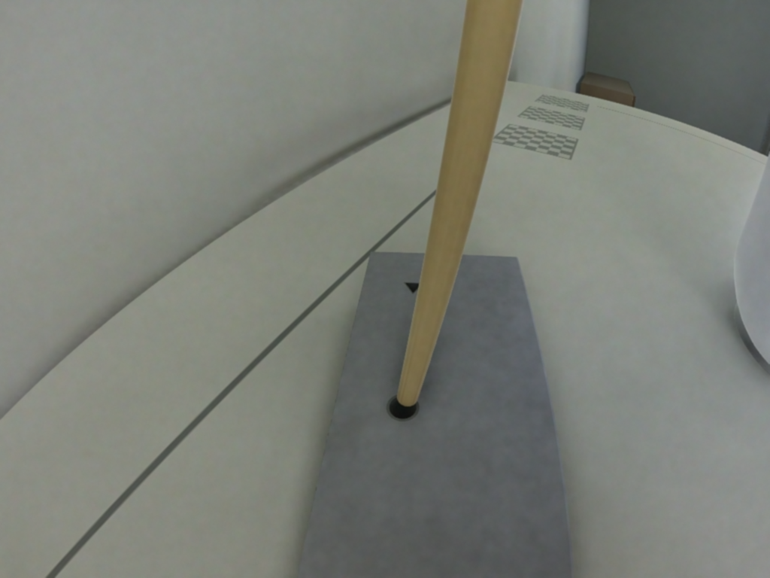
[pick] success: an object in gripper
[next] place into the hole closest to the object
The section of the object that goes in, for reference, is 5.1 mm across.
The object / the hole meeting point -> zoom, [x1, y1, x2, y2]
[350, 320, 450, 420]
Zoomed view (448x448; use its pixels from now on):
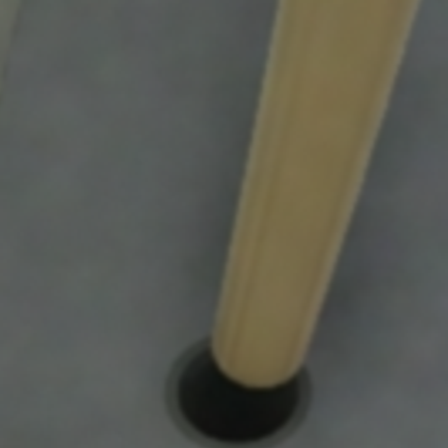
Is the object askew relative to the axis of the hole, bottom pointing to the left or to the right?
Left
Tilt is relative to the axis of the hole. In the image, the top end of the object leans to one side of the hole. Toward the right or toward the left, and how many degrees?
Toward the right, 6°
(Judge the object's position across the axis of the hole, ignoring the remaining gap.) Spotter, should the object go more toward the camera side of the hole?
Yes
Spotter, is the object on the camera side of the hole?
No
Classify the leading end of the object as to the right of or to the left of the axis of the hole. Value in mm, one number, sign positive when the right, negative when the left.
1.0
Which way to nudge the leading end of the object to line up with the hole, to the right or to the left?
Left
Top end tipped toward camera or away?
toward
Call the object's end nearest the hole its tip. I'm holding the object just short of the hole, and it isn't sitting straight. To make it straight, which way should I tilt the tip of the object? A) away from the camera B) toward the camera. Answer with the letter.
B
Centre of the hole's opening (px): (238, 391)
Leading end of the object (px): (257, 350)
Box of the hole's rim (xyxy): [176, 341, 299, 443]
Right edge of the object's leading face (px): (303, 352)
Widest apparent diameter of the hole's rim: 123 px
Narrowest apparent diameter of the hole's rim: 101 px
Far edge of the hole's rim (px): (238, 341)
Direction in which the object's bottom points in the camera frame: [-0.07, 0.66, 0.74]
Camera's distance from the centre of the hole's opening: 9.4 cm
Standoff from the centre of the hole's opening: 2.1 mm
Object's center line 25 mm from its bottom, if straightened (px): (257, 22)
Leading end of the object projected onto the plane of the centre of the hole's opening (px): (257, 372)
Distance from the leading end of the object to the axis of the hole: 1.6 mm
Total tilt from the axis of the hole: 10°
